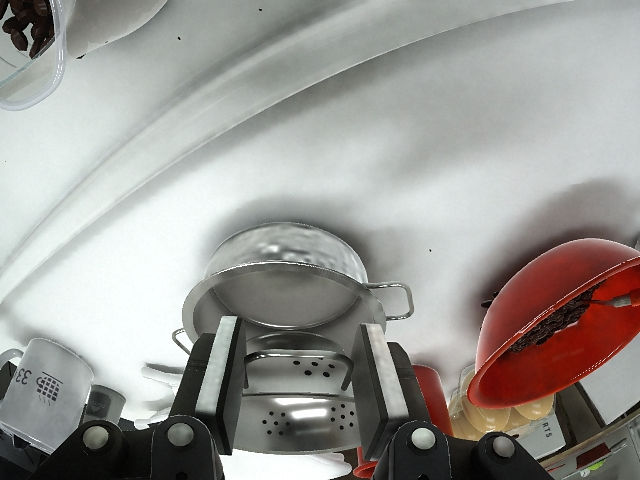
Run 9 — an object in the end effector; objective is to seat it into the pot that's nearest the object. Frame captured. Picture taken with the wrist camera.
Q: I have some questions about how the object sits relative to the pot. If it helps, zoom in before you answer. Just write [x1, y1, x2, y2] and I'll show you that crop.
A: [60, 90, 450, 480]
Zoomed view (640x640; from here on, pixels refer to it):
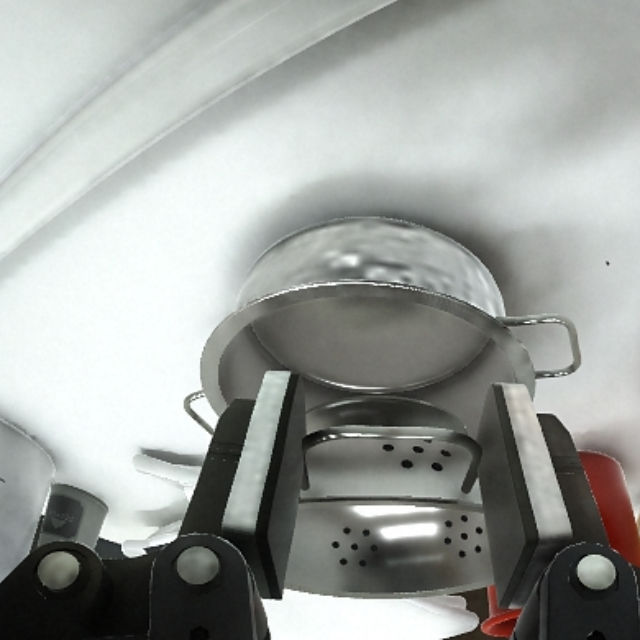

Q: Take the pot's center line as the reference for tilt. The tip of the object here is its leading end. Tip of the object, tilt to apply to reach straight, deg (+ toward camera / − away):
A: -2°

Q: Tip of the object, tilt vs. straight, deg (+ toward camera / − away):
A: 2°

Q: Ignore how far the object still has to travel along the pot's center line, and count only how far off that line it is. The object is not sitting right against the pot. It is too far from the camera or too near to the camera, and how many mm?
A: Too far from the camera, by 16.3 mm.

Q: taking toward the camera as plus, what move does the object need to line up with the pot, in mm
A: +16.3 mm

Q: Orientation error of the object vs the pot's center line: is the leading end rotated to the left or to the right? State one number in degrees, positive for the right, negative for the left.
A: -1

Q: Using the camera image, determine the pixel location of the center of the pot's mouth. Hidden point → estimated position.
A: (366, 405)

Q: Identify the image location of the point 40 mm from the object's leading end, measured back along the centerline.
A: (380, 563)

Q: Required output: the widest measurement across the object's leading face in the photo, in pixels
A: 177 px

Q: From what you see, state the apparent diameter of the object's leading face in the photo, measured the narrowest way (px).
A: 84 px

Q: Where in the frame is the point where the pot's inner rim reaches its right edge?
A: (516, 407)

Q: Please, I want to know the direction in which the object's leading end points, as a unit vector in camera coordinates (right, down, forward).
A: [-0.05, -0.65, 0.76]

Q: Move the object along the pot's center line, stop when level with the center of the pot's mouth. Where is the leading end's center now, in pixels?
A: (379, 433)

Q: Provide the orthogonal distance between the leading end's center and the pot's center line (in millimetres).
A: 16.8 mm
